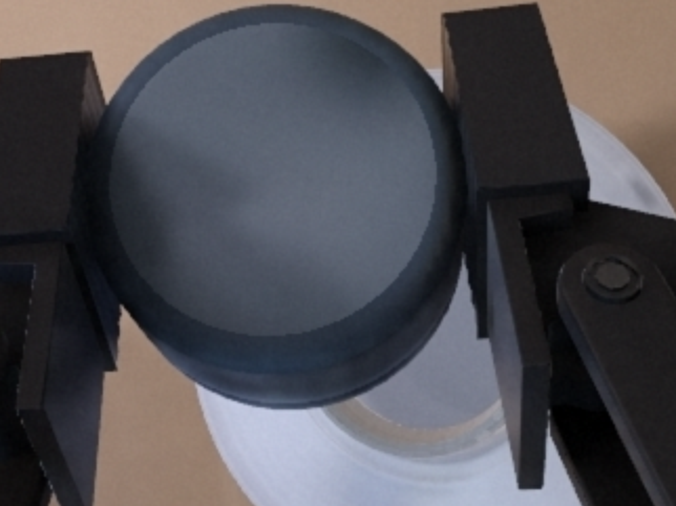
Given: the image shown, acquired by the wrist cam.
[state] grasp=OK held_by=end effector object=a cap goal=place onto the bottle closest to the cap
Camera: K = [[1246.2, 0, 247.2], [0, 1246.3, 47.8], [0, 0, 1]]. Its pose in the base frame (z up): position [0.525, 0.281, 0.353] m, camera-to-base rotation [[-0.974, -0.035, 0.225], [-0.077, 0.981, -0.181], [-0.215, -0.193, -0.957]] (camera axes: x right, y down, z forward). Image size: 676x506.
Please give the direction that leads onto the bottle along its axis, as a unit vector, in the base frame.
[0.00, 0.00, -1.00]
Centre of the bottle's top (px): [412, 330]
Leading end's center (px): [290, 234]

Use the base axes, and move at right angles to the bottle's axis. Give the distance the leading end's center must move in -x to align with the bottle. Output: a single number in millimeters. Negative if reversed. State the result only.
10
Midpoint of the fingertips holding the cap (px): [275, 116]

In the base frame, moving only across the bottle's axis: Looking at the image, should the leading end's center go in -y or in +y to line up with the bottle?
+y

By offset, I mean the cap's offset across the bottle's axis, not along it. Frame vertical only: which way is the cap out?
Toward the top

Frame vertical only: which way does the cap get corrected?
Toward the bottom

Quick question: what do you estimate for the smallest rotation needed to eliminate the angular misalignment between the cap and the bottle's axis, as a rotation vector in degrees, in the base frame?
[-13, 4, 0]

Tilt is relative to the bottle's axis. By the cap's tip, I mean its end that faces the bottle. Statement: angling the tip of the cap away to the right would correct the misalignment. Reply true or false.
true

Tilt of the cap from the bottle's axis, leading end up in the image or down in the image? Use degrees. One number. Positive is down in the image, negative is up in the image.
13

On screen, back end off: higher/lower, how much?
Higher, 13°
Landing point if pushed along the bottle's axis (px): [320, 243]

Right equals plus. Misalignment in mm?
-9 mm
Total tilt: 14 deg
